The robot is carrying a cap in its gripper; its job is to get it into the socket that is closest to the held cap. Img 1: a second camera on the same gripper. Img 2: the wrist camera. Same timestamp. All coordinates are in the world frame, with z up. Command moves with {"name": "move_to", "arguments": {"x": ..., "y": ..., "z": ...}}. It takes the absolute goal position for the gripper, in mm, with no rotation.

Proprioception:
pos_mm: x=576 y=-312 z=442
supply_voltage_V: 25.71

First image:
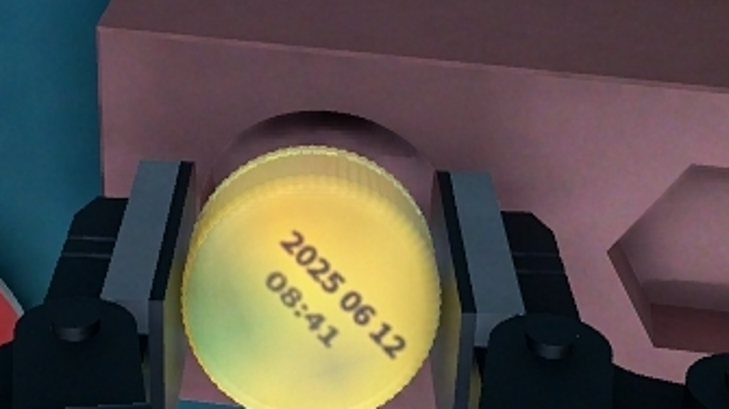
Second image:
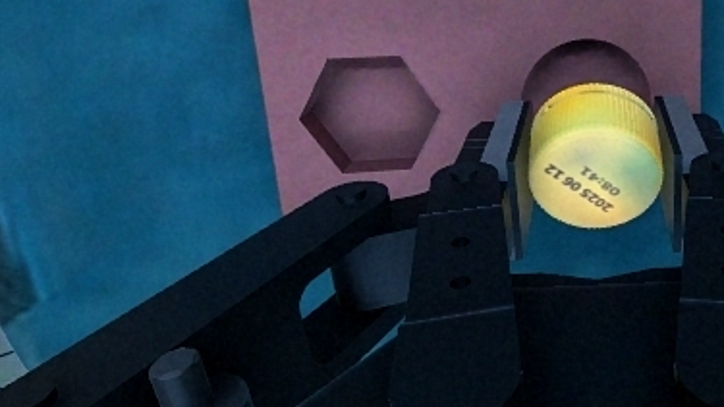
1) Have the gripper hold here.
{"name": "move_to", "arguments": {"x": 576, "y": -312, "z": 442}}
